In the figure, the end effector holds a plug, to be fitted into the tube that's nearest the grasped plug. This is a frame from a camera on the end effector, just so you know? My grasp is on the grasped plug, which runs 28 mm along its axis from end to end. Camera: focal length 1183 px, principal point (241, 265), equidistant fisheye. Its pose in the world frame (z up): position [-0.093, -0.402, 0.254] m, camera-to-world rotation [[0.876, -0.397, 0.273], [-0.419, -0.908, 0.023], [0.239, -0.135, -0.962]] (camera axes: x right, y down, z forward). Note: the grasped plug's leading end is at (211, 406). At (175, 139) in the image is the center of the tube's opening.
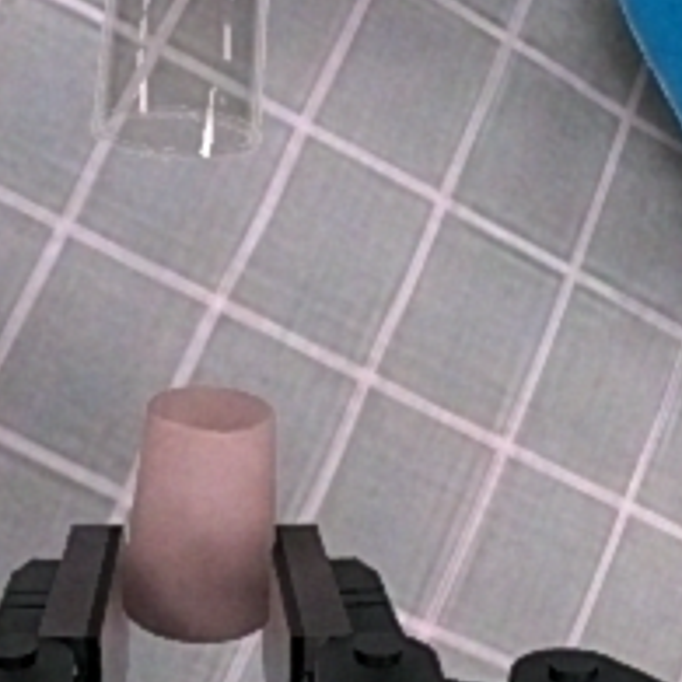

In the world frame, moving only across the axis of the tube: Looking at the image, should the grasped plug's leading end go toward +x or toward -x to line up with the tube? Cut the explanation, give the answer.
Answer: -x
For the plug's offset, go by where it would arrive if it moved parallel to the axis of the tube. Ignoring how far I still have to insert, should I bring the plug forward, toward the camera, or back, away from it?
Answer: I should bring it forward.
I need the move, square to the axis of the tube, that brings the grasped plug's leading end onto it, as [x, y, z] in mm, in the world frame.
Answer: [-7.3, 4.2, 10.0]
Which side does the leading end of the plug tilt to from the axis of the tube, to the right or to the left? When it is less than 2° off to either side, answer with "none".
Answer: none
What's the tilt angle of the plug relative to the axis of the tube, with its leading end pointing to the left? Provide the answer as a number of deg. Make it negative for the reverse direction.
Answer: 0
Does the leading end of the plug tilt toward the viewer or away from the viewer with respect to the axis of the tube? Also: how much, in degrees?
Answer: toward, 23°
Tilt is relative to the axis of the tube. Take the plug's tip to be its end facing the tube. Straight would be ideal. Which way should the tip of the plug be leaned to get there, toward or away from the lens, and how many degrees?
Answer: Away from the lens, 23°
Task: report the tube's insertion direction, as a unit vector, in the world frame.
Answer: [0.49, 0.87, -0.01]
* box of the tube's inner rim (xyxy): [101, 118, 249, 158]
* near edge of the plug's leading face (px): (211, 430)
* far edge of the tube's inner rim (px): (175, 158)
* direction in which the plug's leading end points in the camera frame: [0.08, -0.97, -0.24]
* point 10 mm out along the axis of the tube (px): (168, 226)
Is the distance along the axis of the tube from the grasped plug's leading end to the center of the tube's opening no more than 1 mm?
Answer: no
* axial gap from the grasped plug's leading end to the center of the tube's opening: 29.2 mm
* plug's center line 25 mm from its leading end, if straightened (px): (198, 614)
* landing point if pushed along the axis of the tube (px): (227, 167)
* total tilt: 23°
